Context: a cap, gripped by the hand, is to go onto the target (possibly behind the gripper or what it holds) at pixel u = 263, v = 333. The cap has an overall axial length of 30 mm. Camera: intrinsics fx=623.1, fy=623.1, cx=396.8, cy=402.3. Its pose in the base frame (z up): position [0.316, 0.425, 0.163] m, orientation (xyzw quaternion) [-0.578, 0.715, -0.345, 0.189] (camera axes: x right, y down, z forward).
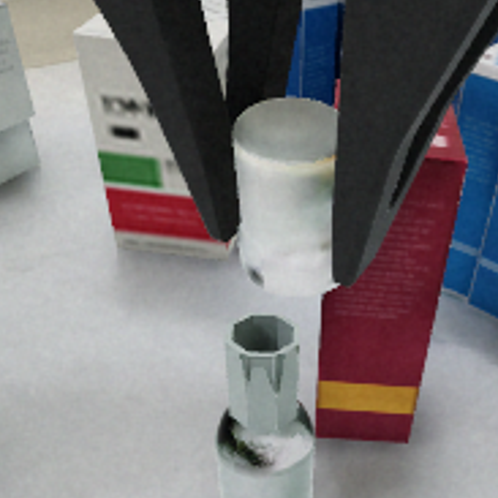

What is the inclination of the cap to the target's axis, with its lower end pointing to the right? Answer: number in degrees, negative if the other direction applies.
4

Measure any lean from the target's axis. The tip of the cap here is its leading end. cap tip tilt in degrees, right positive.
4

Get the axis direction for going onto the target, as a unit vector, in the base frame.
[0.00, 0.00, -1.00]
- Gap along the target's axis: 22.3 mm
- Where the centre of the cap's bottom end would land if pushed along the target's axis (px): x=297, y=346

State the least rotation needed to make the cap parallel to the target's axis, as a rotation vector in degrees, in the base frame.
[6, 14, 0]

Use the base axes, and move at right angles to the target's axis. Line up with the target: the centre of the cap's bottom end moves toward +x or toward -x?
+x

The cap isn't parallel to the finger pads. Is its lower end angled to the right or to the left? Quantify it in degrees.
1 degree right

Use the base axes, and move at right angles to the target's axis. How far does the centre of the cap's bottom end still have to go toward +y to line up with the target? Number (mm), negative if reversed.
7.0

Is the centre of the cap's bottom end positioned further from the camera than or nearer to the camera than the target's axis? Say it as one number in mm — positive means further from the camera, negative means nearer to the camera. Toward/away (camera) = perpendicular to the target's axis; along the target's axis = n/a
-4.4

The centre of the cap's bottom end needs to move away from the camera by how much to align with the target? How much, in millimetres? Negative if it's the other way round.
4.4
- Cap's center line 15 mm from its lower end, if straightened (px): x=301, y=188

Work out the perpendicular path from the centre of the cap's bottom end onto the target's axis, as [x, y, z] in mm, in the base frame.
[5.4, 7.0, 0.0]
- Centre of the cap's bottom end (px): x=299, y=259

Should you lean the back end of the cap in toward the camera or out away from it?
away
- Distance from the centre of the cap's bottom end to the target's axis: 8.8 mm
